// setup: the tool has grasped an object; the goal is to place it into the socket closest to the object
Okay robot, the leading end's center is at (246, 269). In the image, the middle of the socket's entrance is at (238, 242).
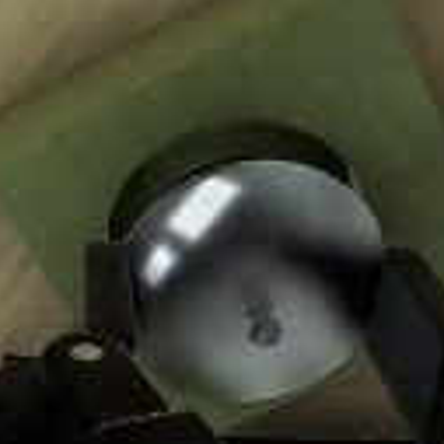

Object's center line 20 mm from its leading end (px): (264, 326)
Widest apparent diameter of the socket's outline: 265 px
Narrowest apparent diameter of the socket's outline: 227 px
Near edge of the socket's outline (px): (206, 124)
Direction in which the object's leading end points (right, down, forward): [-0.02, -0.34, 0.94]
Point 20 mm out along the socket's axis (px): (252, 294)
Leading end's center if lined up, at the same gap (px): (251, 289)
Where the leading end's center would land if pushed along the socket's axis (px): (233, 222)
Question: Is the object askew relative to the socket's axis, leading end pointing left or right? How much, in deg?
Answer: Left, 1°
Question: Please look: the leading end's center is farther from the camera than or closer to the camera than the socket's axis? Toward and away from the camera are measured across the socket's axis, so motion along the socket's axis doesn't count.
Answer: Closer
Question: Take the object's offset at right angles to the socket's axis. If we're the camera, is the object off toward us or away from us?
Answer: toward us
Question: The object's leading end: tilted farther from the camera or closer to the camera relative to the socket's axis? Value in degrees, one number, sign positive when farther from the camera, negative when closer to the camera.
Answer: 1
